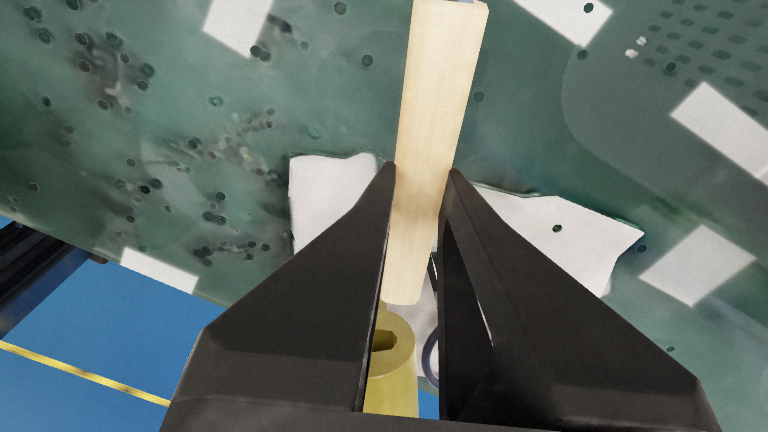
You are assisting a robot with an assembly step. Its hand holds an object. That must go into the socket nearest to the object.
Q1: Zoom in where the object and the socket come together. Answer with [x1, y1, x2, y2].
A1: [250, 142, 540, 432]
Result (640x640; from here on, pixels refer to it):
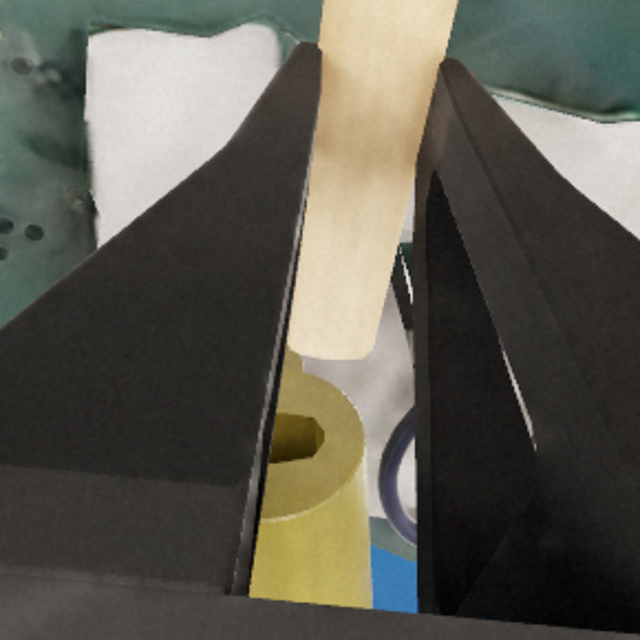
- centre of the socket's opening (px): (269, 437)
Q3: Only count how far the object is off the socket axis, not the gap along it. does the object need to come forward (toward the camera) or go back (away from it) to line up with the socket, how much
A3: back, 3 mm
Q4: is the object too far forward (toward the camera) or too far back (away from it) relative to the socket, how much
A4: too far forward, 3 mm
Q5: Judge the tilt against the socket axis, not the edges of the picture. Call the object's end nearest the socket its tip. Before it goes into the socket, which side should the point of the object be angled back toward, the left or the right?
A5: It should be angled back toward the right.
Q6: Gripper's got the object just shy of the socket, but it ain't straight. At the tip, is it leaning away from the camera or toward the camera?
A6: Away
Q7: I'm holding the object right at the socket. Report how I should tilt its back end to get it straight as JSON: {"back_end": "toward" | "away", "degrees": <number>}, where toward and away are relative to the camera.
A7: {"back_end": "away", "degrees": 13}
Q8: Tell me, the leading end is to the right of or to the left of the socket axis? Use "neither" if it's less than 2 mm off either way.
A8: right
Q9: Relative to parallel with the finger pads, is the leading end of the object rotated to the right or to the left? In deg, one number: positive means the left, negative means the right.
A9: 0
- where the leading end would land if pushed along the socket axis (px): (334, 443)
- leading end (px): (327, 346)
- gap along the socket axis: 24 mm
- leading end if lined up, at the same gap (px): (257, 341)
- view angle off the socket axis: 42 degrees
